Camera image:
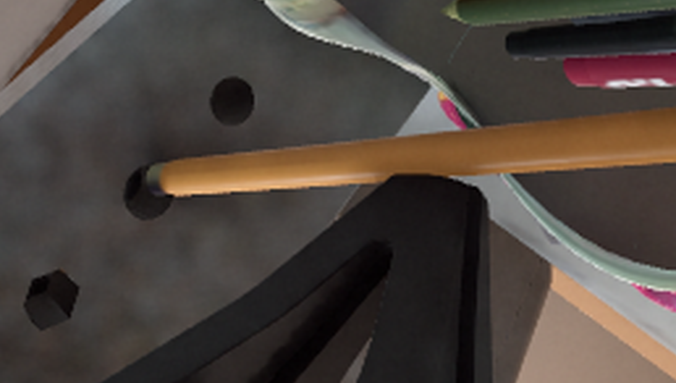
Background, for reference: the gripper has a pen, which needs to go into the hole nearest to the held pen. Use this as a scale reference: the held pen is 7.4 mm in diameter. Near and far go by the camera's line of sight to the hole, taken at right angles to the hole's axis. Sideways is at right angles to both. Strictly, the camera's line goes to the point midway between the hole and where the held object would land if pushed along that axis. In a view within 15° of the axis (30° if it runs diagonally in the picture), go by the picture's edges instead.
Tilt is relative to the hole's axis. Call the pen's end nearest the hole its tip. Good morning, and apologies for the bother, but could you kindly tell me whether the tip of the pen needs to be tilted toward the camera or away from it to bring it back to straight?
Away
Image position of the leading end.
[153, 179]
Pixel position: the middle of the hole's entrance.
[149, 191]
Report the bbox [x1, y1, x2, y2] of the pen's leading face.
[142, 164, 164, 194]
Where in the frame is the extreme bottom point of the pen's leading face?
[150, 194]
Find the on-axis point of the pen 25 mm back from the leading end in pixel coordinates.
[233, 172]
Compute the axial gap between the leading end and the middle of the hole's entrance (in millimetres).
1.0
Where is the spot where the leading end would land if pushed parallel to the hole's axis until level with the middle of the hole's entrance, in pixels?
[152, 179]
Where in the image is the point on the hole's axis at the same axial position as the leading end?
[151, 192]
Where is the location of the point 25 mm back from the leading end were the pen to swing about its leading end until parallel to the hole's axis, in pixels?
[194, 192]
